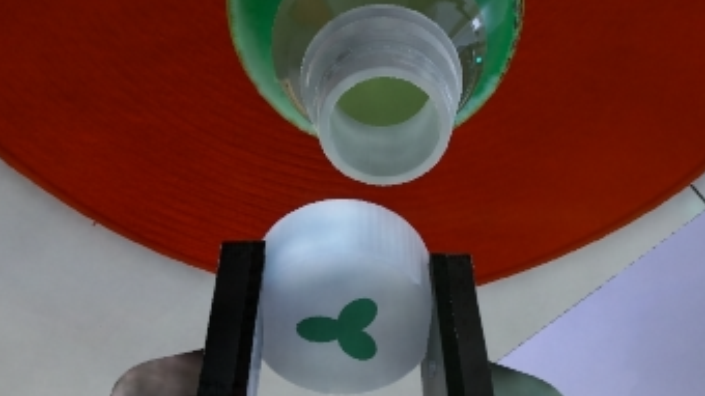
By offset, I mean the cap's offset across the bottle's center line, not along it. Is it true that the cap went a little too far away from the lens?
Yes

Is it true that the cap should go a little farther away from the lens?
No

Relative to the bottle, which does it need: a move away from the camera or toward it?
toward

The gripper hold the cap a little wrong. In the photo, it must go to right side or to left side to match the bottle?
Right side
